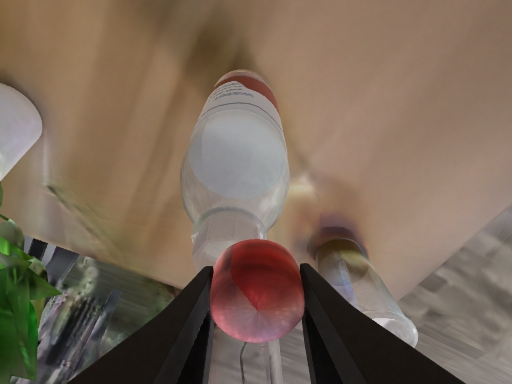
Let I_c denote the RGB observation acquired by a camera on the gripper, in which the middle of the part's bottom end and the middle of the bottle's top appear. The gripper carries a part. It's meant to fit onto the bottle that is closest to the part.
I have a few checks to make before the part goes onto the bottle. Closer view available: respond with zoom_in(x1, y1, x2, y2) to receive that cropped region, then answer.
zoom_in(160, 164, 380, 384)
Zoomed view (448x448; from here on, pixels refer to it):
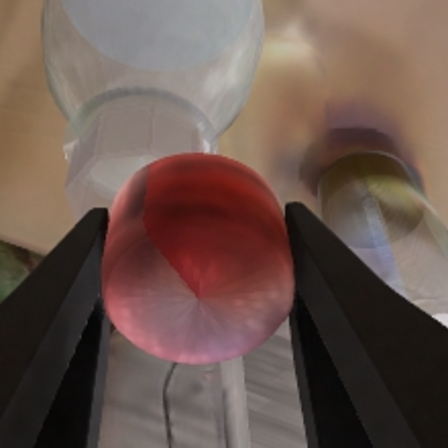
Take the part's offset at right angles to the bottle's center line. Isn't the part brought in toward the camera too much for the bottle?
No
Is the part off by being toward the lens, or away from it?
Away from the lens, 1.4 mm.
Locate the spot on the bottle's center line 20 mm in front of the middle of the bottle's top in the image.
(127, 293)
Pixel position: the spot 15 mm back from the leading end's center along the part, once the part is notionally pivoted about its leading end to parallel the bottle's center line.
(198, 297)
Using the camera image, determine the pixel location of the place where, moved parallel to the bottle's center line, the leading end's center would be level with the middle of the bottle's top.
(196, 209)
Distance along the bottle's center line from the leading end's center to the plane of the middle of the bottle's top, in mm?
4.4 mm
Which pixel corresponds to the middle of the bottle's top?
(135, 202)
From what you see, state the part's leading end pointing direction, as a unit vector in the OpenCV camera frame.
[-0.02, -0.42, 0.91]
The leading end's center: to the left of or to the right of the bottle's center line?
right
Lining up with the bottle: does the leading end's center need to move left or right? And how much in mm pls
left, 11.5 mm
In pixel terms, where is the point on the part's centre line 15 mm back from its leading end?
(199, 288)
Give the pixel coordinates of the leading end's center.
(197, 227)
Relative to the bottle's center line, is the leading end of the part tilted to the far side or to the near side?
far side
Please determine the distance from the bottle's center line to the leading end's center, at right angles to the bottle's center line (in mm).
11.6 mm
